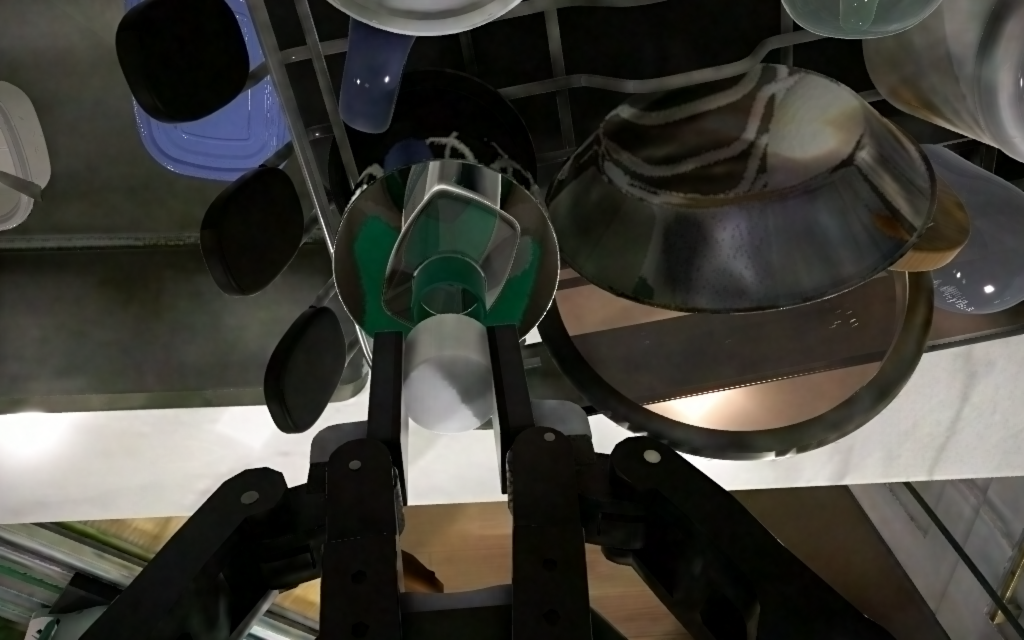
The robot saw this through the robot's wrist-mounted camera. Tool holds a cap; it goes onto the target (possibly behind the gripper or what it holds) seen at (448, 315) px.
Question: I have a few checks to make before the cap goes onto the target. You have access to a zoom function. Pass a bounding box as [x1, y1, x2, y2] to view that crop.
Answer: [340, 240, 520, 420]
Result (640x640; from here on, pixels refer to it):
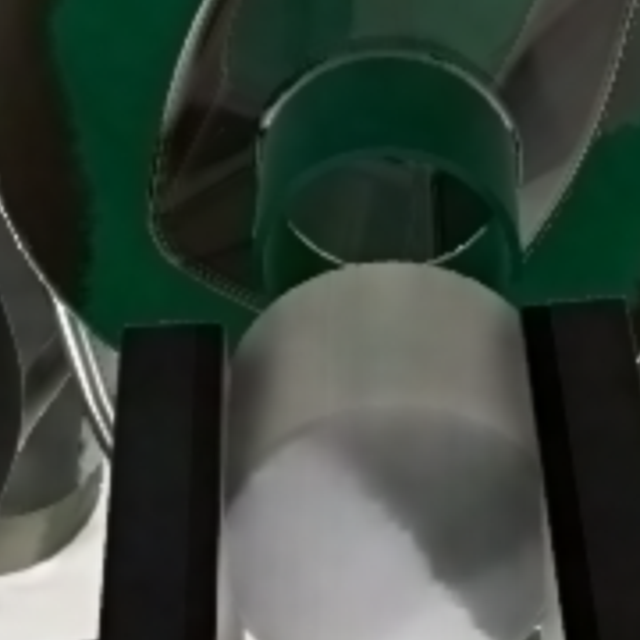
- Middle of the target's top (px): (387, 268)
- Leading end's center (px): (390, 403)
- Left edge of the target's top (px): (249, 269)
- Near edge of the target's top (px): (386, 146)
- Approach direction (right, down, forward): [-0.07, -0.49, 0.87]
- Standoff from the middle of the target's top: 14 mm
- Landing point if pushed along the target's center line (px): (390, 306)
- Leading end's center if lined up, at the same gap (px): (387, 364)

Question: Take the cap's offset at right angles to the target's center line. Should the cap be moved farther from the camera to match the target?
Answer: No

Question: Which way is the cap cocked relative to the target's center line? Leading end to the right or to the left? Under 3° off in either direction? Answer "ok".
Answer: ok
